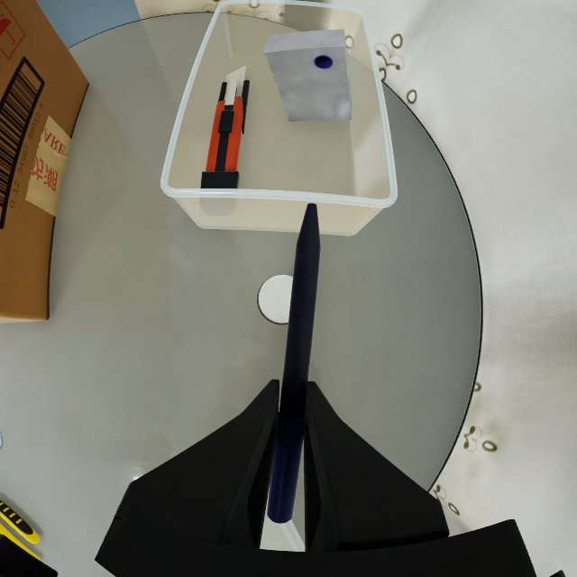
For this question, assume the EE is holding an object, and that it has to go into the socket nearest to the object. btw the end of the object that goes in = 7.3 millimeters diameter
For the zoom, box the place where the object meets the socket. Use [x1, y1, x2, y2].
[170, 50, 450, 330]
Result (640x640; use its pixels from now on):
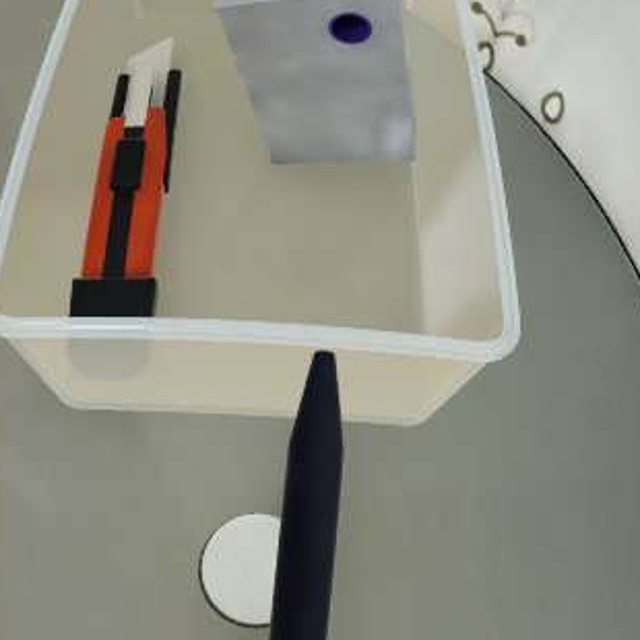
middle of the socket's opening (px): (350, 28)
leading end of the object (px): (324, 349)
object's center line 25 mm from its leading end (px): (313, 483)
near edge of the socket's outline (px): (351, 15)
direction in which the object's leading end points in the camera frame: [0.10, -0.99, 0.12]
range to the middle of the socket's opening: 17.6 cm
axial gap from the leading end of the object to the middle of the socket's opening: 87.4 mm
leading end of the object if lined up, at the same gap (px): (326, 340)
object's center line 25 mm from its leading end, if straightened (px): (312, 483)
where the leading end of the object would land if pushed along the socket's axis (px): (349, 40)

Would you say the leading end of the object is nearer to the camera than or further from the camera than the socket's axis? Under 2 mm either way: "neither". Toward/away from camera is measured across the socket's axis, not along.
further

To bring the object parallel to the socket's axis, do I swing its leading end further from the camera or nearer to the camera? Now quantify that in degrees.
1° further

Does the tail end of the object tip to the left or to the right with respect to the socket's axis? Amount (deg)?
0°
